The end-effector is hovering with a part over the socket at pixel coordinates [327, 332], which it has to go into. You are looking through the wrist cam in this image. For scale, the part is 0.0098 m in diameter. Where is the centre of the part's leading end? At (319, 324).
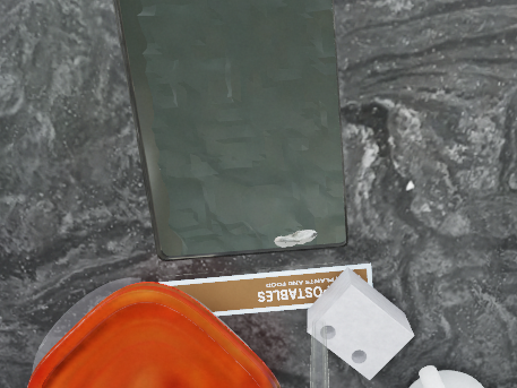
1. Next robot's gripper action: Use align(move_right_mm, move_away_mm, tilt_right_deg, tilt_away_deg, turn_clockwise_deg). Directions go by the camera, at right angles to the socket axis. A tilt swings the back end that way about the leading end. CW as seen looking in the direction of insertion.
align(6.0, 8.8, 1, 6, 0)
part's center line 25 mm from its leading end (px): (319, 338)
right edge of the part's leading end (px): (326, 324)
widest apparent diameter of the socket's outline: 16 px
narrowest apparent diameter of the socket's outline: 14 px
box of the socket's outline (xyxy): [320, 325, 335, 339]
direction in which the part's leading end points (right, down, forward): [0.02, -0.17, 0.99]
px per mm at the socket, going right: 1.4
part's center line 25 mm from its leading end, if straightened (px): (319, 341)
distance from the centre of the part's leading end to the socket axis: 11 mm
